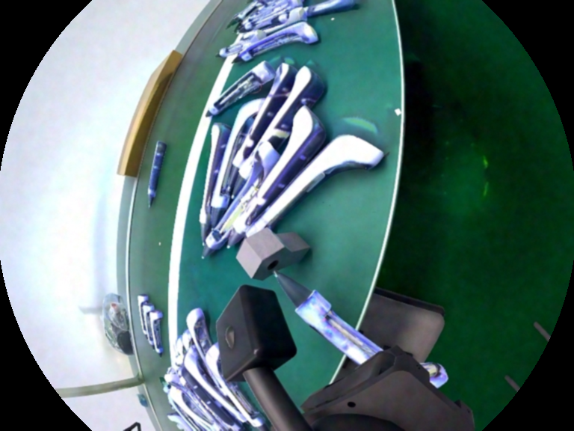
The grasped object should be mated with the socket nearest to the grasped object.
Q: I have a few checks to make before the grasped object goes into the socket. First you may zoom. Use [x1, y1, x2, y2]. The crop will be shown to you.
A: [230, 220, 330, 320]
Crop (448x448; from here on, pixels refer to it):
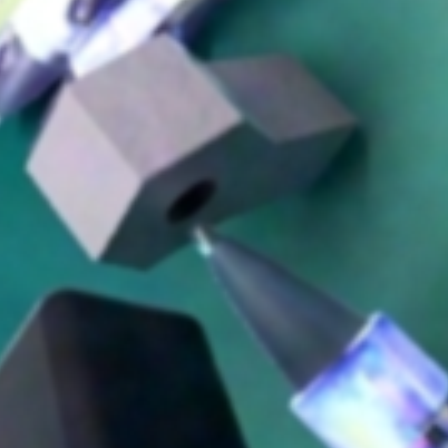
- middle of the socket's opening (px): (191, 201)
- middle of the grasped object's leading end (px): (193, 226)
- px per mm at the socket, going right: 5.7
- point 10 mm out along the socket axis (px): (226, 243)
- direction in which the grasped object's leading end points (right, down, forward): [-0.74, -0.61, 0.29]
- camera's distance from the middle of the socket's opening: 15.7 cm
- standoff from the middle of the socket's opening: 3.6 mm
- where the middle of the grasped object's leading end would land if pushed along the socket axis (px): (181, 211)
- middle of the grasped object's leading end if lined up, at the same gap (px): (203, 216)
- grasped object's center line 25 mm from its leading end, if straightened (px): (286, 334)
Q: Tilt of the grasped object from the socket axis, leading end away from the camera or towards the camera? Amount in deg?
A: 11 degrees towards
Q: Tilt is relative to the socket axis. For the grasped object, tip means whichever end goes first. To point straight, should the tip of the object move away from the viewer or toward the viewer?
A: away
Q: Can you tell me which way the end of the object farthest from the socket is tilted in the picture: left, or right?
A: Right
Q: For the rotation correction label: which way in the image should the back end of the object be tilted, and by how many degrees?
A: Left, 7°
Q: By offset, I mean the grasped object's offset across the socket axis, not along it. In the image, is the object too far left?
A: Yes
